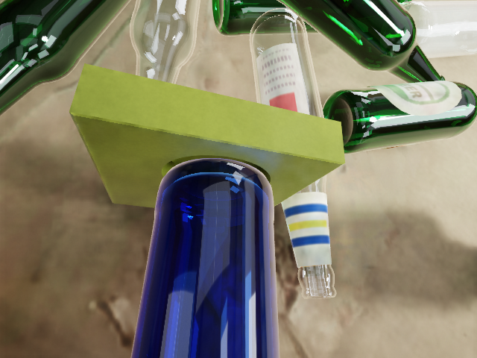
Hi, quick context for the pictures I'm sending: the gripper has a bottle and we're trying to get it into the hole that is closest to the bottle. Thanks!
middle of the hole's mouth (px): (216, 179)
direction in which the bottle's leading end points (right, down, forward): [0.02, -0.88, 0.47]
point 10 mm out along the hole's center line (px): (215, 194)
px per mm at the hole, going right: 1.7
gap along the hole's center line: 5.0 mm
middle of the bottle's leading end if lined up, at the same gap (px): (216, 186)
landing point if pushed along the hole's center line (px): (217, 174)
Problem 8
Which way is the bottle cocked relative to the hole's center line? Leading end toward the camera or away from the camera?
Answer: away
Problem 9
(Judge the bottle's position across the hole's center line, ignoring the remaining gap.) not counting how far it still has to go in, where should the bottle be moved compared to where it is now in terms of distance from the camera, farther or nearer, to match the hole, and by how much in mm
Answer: farther, 8.4 mm
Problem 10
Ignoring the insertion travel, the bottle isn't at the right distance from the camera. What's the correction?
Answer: Move it farther from the camera.
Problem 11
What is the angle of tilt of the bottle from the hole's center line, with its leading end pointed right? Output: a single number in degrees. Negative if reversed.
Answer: -0.9
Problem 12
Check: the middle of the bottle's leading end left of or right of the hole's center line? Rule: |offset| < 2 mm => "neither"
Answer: neither
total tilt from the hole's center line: 6.9°
